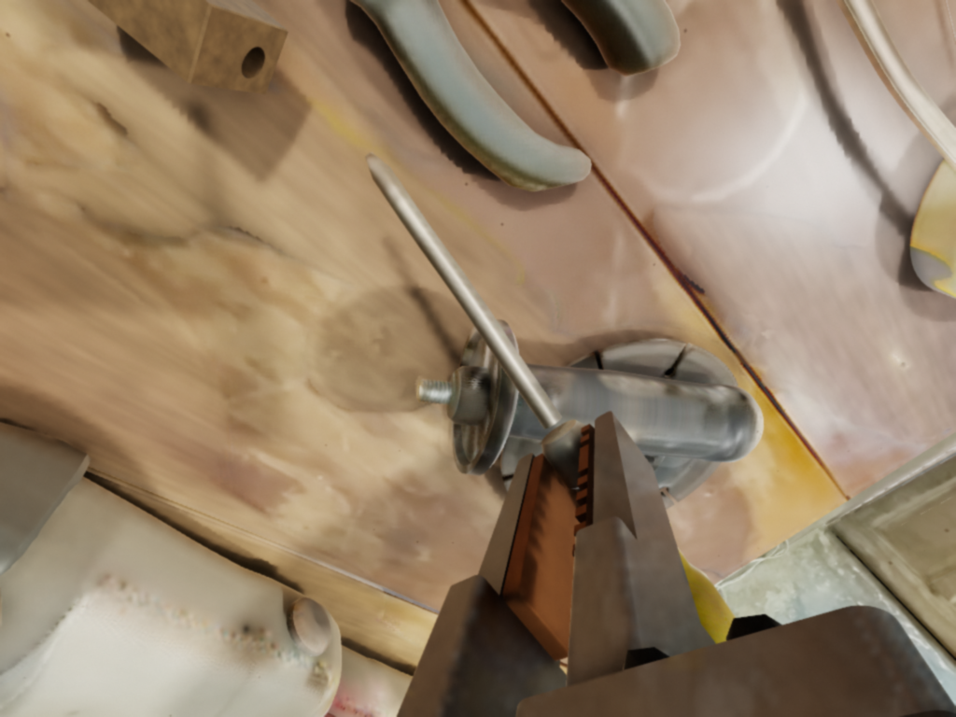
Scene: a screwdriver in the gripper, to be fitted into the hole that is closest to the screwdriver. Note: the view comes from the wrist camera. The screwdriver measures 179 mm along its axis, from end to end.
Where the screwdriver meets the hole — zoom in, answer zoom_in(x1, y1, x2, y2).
zoom_in(160, 0, 480, 320)
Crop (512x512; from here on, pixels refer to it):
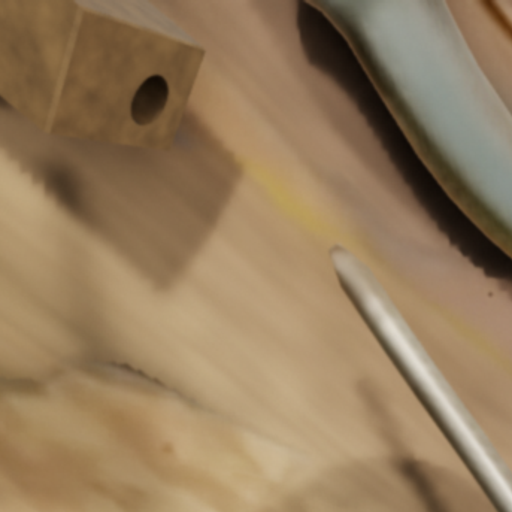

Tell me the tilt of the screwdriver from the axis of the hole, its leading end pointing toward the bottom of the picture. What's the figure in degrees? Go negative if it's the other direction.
-16.1

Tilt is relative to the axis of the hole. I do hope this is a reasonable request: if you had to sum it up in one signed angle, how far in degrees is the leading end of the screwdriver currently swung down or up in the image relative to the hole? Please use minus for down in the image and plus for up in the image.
+16.1°

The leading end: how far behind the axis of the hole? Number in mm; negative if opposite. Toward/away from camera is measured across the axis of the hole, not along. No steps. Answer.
-2.1

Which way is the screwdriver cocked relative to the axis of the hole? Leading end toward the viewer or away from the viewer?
Away

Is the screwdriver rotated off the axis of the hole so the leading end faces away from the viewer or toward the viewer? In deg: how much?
Away, 4.4 deg

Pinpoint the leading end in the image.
(333, 247)

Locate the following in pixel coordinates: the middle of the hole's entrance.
(149, 100)

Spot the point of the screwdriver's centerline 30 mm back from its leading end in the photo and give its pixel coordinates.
(457, 430)

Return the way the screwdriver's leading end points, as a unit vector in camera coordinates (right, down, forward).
[-0.56, -0.83, 0.00]

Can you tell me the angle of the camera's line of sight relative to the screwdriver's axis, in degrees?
64.1 deg

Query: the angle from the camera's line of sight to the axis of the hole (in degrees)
54.4 deg

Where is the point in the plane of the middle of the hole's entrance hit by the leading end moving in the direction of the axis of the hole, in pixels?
(143, 89)

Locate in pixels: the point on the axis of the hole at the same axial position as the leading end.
(336, 254)

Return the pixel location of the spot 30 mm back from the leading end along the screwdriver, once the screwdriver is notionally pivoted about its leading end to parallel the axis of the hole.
(505, 388)

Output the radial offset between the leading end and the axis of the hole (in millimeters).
2.1 mm
